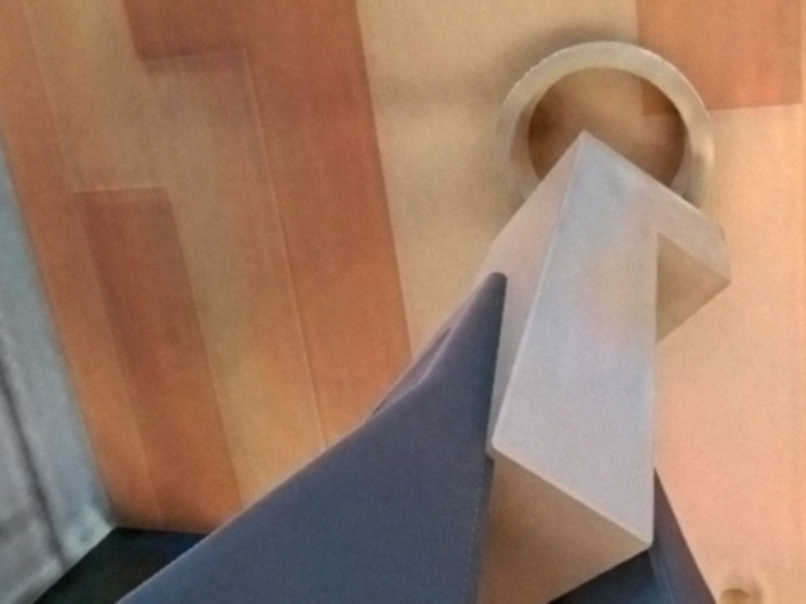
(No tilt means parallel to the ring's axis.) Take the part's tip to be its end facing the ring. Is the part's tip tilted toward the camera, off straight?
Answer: Yes.

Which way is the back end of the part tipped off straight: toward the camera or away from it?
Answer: The back end is tipped away from the camera.

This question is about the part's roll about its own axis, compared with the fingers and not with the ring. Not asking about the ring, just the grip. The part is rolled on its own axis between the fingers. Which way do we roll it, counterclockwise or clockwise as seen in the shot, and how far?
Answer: Clockwise, 6°

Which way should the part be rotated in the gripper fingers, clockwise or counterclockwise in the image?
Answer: Clockwise

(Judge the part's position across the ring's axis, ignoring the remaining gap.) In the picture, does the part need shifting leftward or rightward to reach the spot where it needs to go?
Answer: It needs shifting leftward.

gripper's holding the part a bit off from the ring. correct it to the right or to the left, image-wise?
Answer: to the left

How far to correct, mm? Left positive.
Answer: 3.9 mm

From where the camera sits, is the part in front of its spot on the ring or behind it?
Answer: behind
